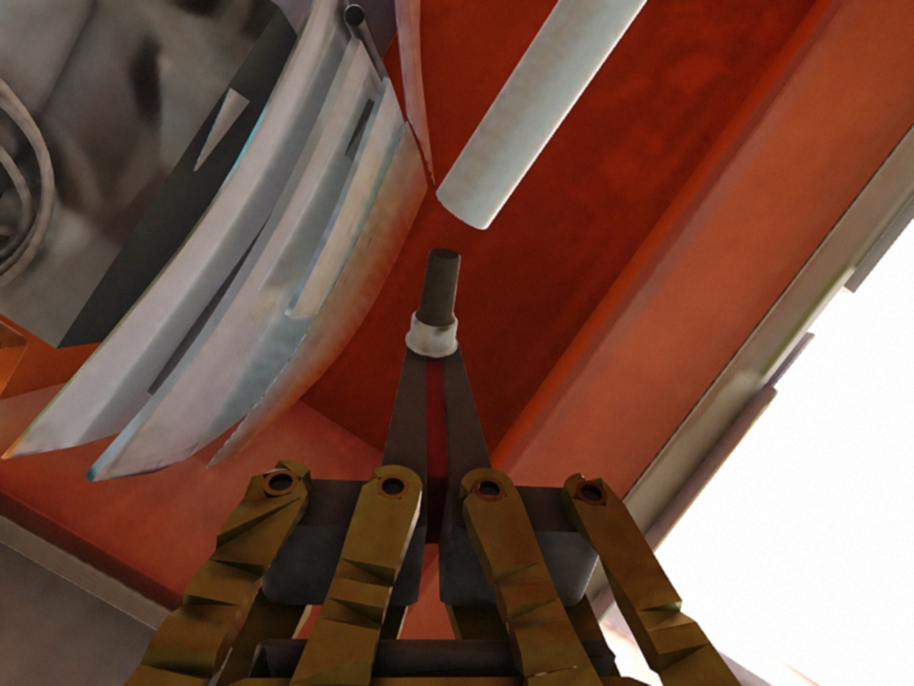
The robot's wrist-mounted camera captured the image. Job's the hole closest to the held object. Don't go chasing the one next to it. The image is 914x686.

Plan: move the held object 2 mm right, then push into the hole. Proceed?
Not yet. That move goes the wrong way. Tilt the held object's rear end 23 degrees left and 5 degrees to the near side, pivoting on its leading end. Move the held object 2 mm left. Then push it straight in.
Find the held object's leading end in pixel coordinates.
(445, 253)
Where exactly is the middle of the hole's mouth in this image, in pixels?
(461, 210)
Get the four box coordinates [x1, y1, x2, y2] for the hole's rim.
[438, 193, 483, 226]
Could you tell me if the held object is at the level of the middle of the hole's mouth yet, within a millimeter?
no
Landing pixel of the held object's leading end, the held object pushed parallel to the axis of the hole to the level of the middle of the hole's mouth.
(470, 215)
